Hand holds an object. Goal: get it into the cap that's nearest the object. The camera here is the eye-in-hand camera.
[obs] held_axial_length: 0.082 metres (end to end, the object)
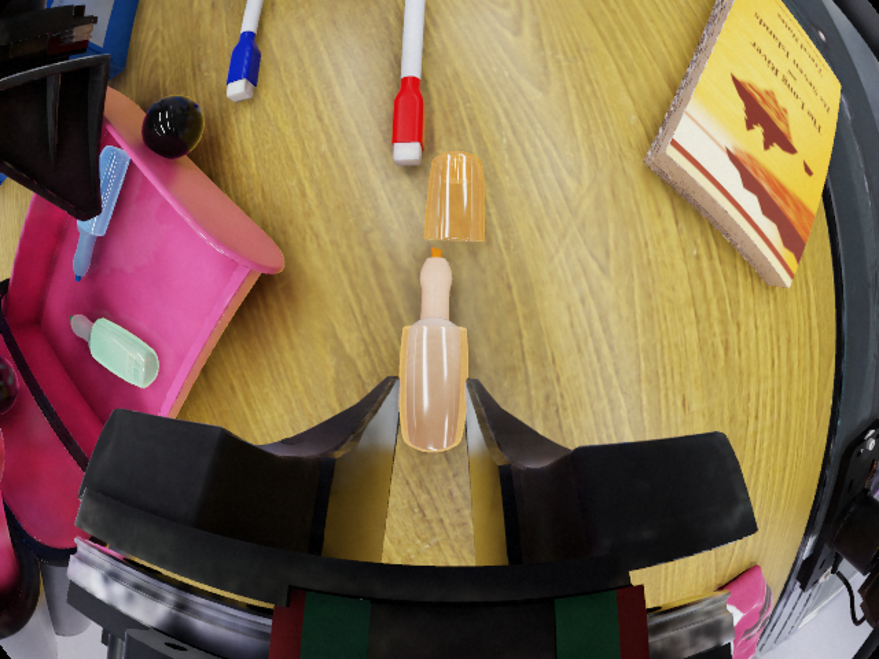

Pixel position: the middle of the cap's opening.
(454, 239)
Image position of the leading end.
(436, 247)
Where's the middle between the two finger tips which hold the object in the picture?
(433, 371)
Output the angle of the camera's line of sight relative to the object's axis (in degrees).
71.1
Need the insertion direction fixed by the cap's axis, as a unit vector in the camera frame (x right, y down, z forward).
[0.04, -0.98, -0.18]
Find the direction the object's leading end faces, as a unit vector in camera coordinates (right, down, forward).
[0.02, -0.99, 0.11]
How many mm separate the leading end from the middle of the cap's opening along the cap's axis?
3.4 mm
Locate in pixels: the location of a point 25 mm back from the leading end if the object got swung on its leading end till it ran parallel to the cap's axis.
(434, 307)
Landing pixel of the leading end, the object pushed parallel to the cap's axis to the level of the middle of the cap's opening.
(436, 239)
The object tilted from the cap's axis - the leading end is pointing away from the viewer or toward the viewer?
Away
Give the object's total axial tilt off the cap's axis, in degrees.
17.0
